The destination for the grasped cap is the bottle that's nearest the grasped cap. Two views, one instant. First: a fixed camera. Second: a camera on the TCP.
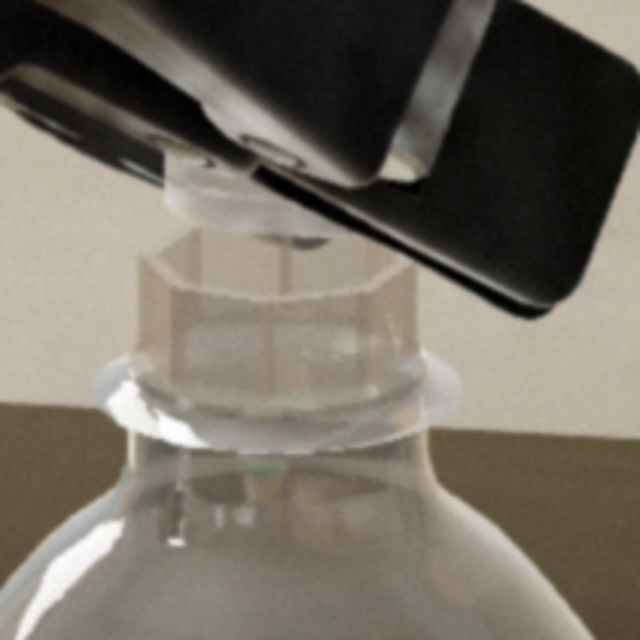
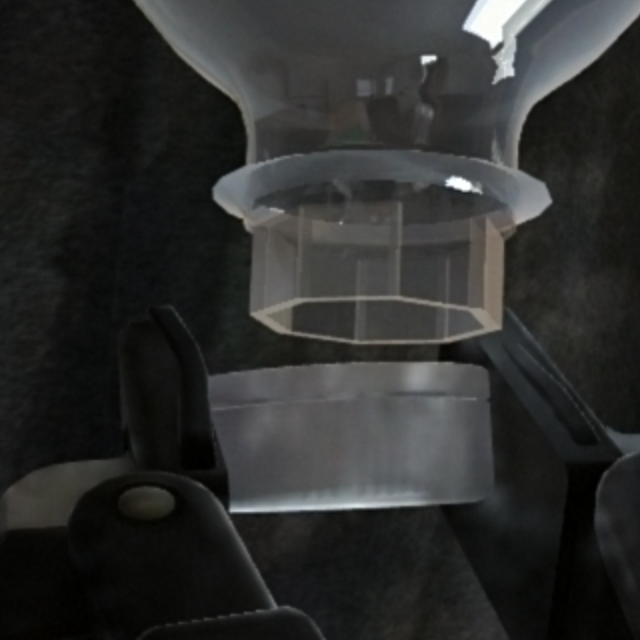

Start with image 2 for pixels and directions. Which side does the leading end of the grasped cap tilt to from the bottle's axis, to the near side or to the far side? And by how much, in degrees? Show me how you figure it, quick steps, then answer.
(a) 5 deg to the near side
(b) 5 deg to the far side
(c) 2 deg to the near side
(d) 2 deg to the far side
If it were straight, the grasped cap would be seen about 80° from end-on
It's seen about 85° from end-on
Its tail end leans 85 - 80 = 5° to the far side, so its leading end points to the near side
Answer: a
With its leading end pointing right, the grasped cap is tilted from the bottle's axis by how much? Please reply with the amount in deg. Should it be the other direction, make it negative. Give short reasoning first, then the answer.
Leading end at [333, 378]
10 mm back along its center line: [339, 483]
If it were straight, that would be at [329, 483]
The difference has a component of 9.6 px right
At about 10.74 px/mm, that's 9.6 / 10.74 = 0.9 mm
Its tail end leans asin(0.9 / 10) = 5° that way, so its leading end points left
Answer: -5
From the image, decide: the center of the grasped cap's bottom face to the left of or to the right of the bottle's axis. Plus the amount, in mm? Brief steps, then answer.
Leading end at [333, 378], bottle at [376, 322]
Gap along the axis ≈ 4.9 mm
Pushed straight on, it lands at [335, 327]
Its miss has a component of 40.4 px left
Scale that way ≈ 10.74 px/mm
Offset = 40.4 / 10.74 = 3.8 mm
Answer: 3.8 mm left
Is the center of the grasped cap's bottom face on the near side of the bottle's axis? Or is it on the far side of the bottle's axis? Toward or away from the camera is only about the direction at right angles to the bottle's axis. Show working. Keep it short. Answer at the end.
Image 2: leading end at [333, 378], bottle at [376, 322]
Image 1: leading end at [335, 201], bottle at [277, 256]
Let g be the gap along the axis, d the offset away from image 2's camera, and s the offset to the right in image 2
s ≈ -3.8 mm
In image 2 it looks 5.4 mm out along the axis: 0.98 g + 0.2 d = 5.4
In image 1 it looks 4.9 mm across the axis (right is positive): 0.66 d - 0.75 s = 4.9
Solving: g = 4.9 mm, d = 3.1 mm
Answer: far side
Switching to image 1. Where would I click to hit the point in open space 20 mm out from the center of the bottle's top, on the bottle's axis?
[276, 29]
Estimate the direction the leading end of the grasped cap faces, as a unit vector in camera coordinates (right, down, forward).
[0.02, 0.98, 0.17]
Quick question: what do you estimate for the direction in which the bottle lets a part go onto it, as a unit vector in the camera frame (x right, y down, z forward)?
[0.00, 0.96, 0.29]
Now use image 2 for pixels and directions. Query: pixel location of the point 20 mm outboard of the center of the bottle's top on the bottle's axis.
[368, 536]
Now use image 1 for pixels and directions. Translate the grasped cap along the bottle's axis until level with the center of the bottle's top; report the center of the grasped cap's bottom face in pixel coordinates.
[335, 256]
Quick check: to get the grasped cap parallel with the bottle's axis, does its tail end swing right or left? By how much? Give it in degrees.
1 deg right
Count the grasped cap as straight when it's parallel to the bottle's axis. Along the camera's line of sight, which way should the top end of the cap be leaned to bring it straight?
Toward the camera
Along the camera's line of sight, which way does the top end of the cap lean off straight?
Away from the camera
